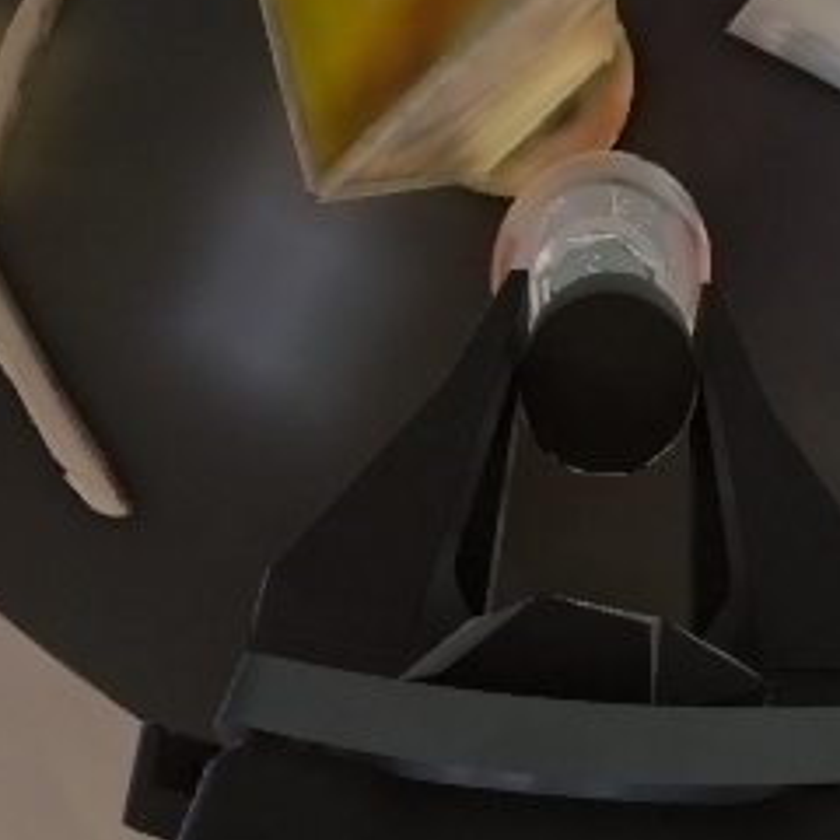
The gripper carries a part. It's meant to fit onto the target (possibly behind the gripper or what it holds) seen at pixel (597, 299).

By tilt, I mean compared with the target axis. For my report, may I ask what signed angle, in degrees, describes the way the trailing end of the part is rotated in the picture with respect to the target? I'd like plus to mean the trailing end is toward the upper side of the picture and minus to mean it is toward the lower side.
-5°
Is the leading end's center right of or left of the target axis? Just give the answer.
right
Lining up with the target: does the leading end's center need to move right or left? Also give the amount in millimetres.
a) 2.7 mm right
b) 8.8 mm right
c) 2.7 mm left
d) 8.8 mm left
c
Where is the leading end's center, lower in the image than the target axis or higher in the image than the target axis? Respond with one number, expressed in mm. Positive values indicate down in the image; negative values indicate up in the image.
6.9
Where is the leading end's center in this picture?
(608, 360)
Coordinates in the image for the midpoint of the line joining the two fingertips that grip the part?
(614, 294)
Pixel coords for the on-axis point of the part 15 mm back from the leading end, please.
(607, 387)
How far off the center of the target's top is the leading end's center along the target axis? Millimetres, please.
Can't tell exactly from nearly end-on: probably 18 to 37 mm. A side view would settle it.
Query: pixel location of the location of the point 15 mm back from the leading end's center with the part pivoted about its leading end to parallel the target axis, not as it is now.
(608, 380)
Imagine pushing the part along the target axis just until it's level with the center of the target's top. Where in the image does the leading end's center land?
(609, 330)
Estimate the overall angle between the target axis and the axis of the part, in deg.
5°
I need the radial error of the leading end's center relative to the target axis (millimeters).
7.4 mm
